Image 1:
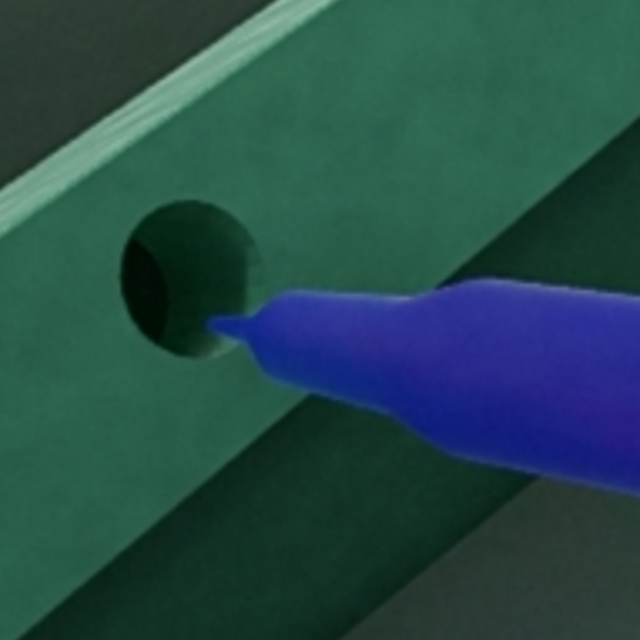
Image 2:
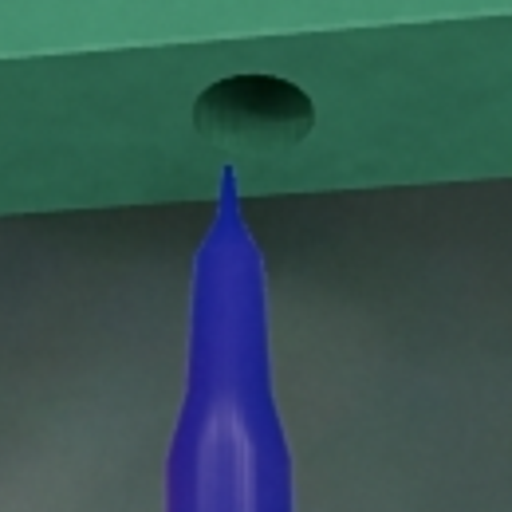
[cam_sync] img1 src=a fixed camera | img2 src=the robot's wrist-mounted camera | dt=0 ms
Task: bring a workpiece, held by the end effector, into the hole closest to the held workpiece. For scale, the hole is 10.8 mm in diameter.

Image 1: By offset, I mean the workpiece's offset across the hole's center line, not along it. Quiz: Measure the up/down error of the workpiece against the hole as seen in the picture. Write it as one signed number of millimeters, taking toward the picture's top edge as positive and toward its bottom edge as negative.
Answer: -3 mm
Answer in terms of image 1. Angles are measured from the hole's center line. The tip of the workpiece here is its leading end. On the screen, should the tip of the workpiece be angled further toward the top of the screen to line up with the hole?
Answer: No
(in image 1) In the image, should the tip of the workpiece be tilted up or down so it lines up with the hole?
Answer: down
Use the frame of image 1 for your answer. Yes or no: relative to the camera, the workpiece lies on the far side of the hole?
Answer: No
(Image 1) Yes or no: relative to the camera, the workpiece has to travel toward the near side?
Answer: No
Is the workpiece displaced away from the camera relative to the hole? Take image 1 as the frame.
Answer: No
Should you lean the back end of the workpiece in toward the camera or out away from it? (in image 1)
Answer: toward
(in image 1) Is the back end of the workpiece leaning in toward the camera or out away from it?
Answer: away
